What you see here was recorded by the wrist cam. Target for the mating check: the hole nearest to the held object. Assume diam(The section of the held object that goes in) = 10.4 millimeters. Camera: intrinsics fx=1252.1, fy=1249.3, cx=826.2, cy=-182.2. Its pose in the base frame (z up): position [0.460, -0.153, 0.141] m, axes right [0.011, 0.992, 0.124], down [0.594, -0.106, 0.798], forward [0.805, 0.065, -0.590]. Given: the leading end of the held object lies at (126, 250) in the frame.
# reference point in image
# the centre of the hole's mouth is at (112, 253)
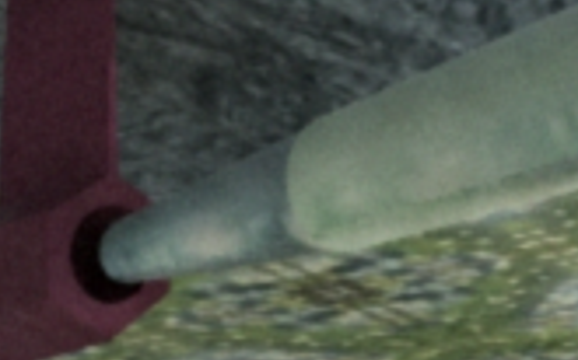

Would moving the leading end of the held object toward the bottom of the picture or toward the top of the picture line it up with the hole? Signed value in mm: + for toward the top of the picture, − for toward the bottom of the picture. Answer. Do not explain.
0.2
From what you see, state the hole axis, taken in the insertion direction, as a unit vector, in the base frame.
[0.37, -0.93, 0.00]
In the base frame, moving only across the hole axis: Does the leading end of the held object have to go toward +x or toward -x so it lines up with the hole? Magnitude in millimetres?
0.1 mm -x
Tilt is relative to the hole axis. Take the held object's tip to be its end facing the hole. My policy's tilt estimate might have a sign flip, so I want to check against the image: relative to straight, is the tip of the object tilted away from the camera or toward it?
The tip is tilted away from the camera.
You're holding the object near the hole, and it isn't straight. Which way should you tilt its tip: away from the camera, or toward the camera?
toward
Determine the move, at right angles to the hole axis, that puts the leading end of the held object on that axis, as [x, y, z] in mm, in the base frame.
[-0.1, -0.1, -0.1]
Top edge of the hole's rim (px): (103, 205)
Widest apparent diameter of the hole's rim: 99 px
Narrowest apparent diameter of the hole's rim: 81 px
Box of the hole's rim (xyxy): [70, 204, 152, 303]
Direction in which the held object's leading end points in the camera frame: [-0.90, 0.33, 0.30]
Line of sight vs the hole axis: 43°
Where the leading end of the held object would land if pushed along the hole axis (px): (113, 254)
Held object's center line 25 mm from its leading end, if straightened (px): (285, 202)
